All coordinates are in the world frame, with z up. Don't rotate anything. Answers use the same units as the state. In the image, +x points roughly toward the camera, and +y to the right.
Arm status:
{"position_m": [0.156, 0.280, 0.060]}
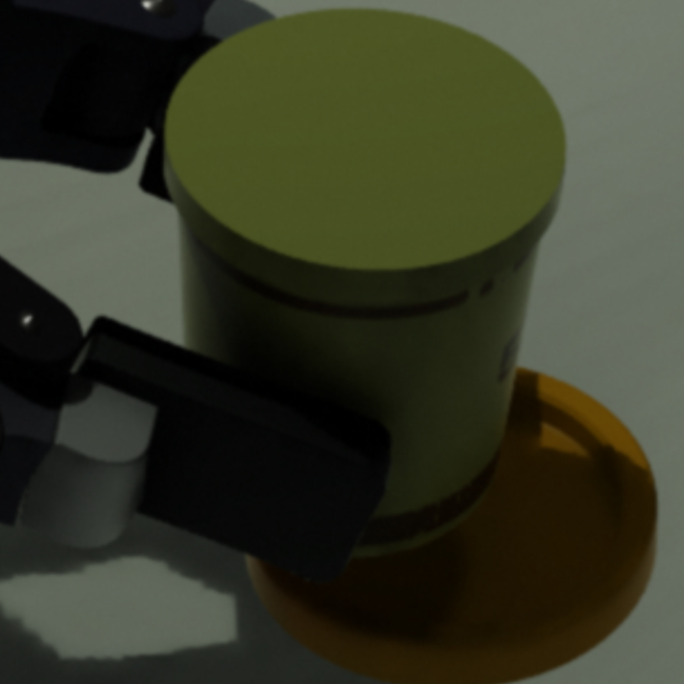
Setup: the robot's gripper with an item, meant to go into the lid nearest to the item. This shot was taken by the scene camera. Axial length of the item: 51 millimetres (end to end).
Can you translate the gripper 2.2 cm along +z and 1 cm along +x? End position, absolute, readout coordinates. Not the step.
[0.166, 0.280, 0.082]
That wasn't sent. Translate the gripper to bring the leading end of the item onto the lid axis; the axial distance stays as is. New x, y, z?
[0.156, 0.293, 0.060]
